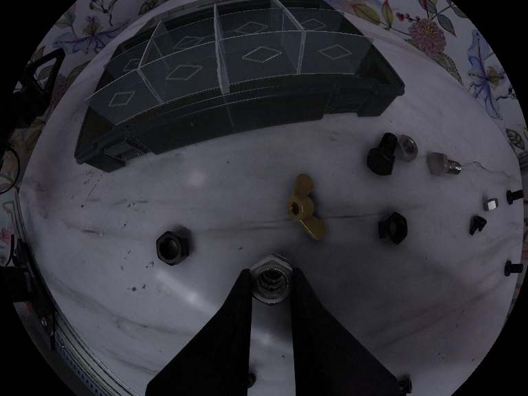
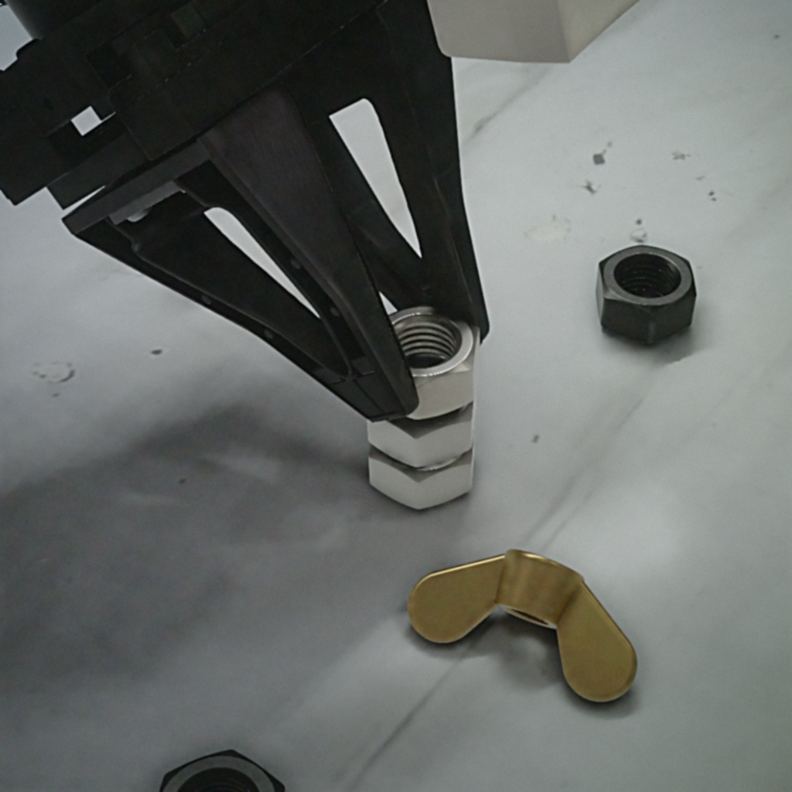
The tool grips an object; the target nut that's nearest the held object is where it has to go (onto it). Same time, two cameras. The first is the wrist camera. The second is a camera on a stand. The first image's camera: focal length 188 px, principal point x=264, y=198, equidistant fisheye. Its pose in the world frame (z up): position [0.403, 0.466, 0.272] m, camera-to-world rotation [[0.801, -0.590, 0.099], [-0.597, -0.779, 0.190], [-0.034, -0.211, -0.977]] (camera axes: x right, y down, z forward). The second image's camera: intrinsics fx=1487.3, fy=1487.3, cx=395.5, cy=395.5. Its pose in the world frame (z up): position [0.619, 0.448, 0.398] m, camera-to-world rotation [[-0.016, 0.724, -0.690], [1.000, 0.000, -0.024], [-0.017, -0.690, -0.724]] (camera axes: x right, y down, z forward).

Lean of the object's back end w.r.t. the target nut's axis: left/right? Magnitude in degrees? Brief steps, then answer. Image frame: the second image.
Leading end at x=424, y=380
10 mm back along its center line: x=422, y=347
If it were straight, that would be at x=424, y=347
The difference has a component of 2.2 px left
At about 4.62 px/mm, that's 2.2 / 4.62 = 0.5 mm
Its back end leans asin(0.5 / 10) = 3° that way, so its leading end points right
Answer: left, 3°

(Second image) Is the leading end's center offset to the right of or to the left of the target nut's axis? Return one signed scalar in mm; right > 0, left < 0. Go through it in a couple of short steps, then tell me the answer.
Leading end at x=424, y=380, target nut at x=422, y=390
Gap along the axis ≈ 3.3 mm
Pushed straight on, it lands at x=424, y=390
Its miss has a component of 1.9 px right
Scale that way ≈ 4.49 px/mm
Offset = 1.9 / 4.49 = 0.4 mm
Answer: 0.4

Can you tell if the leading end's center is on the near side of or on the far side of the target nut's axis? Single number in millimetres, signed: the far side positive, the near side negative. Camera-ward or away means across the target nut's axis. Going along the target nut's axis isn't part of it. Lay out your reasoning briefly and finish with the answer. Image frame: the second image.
The second image: leading end at x=424, y=380, target nut at x=422, y=390
The first image: leading end at x=271, y=278, target nut at x=271, y=278
Let g be the gap along the axis, d the offset away from the second image's camera, and s the offset to the right in the second image
s ≈ 0.4 mm
In the second image it looks 2.2 mm out along the axis: 0.69 g + 0.72 d = 2.2
In the first image it looks -0.2 mm across the axis (right is positive): -0.81 d - 0.59 s = -0.2
Solving: g = 3.2 mm, d = 0.0 mm
Answer: 0.0
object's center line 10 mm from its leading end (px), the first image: x=271, y=283
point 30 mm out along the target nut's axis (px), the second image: x=422, y=290
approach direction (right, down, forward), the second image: [0.02, 0.69, 0.72]
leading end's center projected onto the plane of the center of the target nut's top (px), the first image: x=271, y=277
